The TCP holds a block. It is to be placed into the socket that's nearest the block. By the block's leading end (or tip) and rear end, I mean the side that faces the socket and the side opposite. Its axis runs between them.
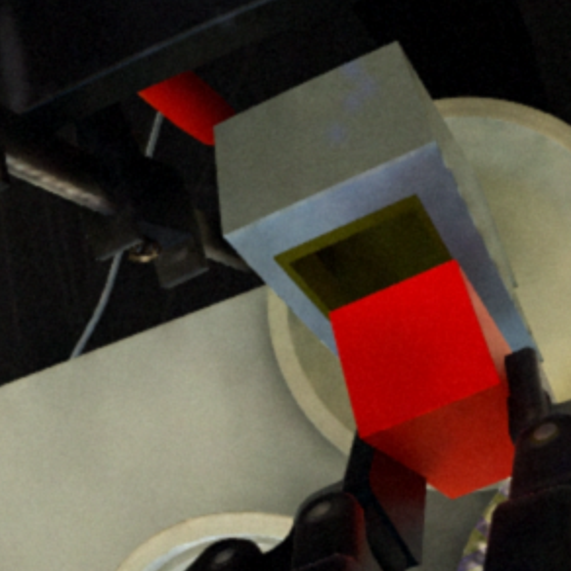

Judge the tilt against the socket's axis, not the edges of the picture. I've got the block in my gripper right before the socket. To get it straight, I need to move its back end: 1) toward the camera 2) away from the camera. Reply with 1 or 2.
1

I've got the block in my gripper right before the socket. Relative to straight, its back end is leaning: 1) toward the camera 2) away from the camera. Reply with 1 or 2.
2

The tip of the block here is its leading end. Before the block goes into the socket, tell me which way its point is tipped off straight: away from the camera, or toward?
Toward

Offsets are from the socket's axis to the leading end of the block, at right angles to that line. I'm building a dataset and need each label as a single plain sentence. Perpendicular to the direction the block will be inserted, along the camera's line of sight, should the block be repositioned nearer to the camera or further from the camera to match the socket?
It should be repositioned further from the camera.

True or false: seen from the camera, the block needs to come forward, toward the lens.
False

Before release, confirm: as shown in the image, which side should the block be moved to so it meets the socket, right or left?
Left

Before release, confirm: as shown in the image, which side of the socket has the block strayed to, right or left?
Right

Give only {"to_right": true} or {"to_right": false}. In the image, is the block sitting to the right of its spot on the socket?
{"to_right": true}
